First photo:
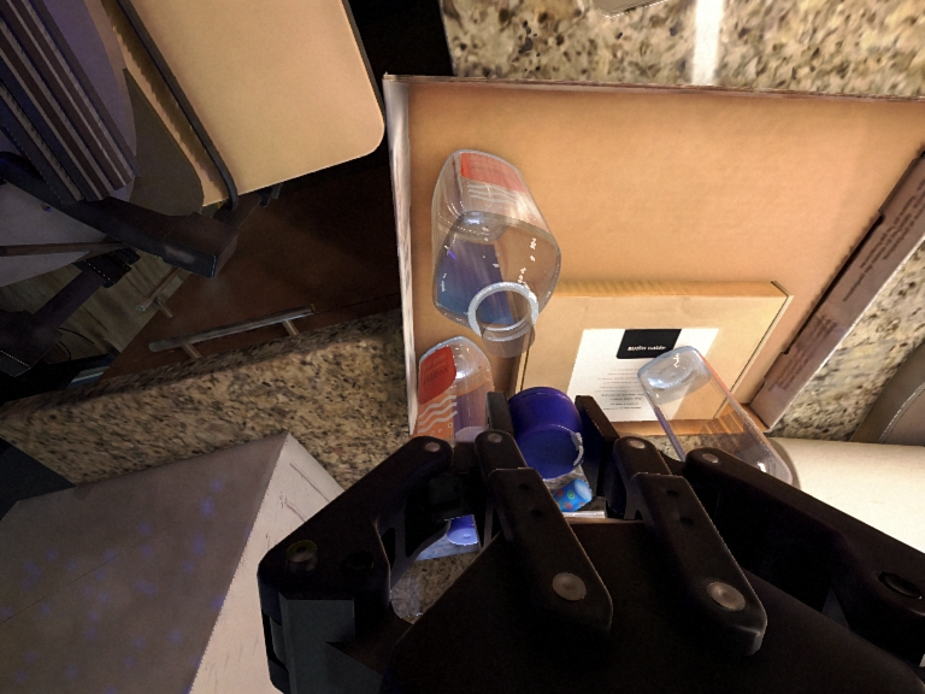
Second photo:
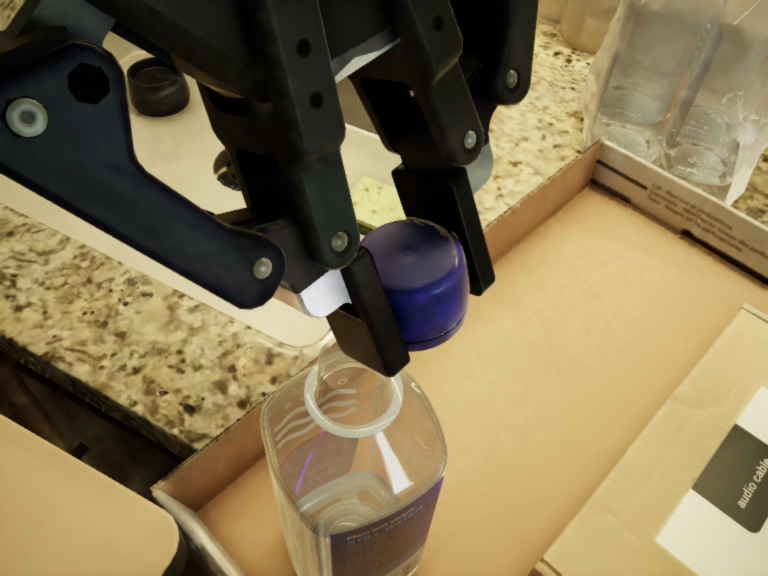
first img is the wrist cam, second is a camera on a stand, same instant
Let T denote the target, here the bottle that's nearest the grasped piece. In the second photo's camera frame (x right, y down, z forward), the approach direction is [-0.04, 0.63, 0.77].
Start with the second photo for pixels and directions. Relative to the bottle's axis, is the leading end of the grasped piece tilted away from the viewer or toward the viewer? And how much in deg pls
2.6° toward
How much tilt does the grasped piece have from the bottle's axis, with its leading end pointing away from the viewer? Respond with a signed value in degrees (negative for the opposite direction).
-2.6
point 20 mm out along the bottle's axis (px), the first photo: (516, 369)
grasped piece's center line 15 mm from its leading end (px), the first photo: (544, 441)
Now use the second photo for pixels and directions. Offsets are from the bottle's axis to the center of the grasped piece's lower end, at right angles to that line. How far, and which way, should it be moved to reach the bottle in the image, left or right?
16 mm left
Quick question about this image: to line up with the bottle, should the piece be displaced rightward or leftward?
It should be displaced leftward.
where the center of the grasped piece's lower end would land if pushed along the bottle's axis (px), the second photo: (405, 372)
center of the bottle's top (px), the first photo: (509, 338)
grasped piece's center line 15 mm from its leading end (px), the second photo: (408, 272)
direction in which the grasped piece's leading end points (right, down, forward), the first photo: [0.00, -0.52, 0.85]
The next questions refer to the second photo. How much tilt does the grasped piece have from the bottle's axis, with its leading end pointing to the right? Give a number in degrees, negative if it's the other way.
+8.6
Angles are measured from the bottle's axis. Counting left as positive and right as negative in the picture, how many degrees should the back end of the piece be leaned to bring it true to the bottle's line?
-8.6°
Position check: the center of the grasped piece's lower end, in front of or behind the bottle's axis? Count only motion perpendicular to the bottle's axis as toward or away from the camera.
in front
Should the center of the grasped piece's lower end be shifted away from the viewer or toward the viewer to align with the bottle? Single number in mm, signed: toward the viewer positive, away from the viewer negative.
-3
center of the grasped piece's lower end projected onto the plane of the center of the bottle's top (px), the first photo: (524, 361)
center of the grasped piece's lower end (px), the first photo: (537, 414)
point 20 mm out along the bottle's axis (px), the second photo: (355, 323)
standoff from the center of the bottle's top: 32 mm
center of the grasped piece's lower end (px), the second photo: (413, 309)
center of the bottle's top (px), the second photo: (354, 361)
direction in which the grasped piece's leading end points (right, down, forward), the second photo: [0.10, 0.67, 0.73]
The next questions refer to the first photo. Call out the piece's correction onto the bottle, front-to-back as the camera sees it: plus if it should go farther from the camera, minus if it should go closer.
-16 mm
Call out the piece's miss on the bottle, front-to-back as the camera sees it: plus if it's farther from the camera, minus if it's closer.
+16 mm
